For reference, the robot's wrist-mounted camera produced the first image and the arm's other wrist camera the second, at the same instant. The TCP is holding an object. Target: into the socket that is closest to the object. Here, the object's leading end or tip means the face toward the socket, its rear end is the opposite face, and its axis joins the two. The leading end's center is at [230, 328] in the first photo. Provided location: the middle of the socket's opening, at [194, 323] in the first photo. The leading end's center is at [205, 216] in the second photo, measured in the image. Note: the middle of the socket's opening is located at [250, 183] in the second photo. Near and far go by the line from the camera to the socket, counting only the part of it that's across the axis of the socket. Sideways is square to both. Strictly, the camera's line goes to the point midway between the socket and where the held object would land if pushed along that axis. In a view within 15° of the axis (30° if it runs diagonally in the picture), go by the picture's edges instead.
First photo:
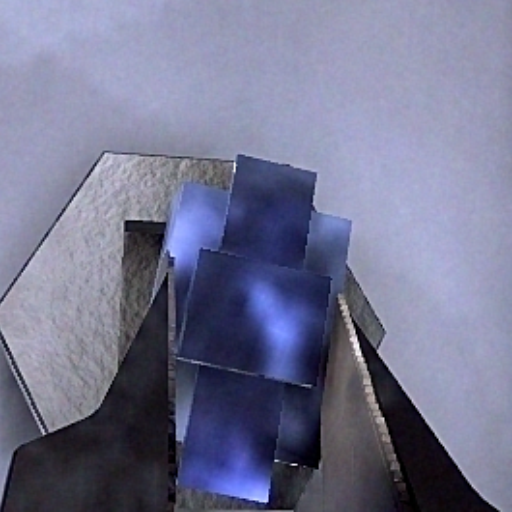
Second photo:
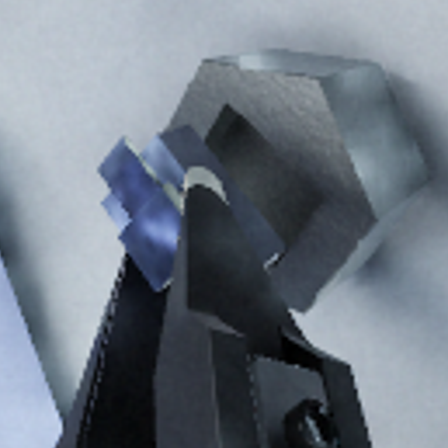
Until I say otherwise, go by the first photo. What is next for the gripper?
Twist the object 9° anticlockwise, as seen from its rear end. Shift the object 1.0 mm to the left and 2.7 mm toward the top of the picture. Then guide it straight in.
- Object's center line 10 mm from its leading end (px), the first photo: [251, 318]
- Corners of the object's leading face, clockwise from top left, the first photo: [171, 199], [326, 235], [293, 465], [124, 430]
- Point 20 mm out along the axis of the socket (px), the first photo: [224, 301]
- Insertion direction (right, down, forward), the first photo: [-0.16, 0.32, 0.93]
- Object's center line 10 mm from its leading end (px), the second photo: [168, 235]
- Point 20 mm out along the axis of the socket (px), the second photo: [186, 212]
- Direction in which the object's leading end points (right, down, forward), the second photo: [0.57, -0.12, 0.81]
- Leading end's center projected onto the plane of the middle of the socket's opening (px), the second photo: [262, 189]
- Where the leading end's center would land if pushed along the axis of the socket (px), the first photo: [202, 344]
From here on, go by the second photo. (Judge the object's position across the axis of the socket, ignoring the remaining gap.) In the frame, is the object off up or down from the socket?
down
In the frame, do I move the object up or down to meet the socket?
up
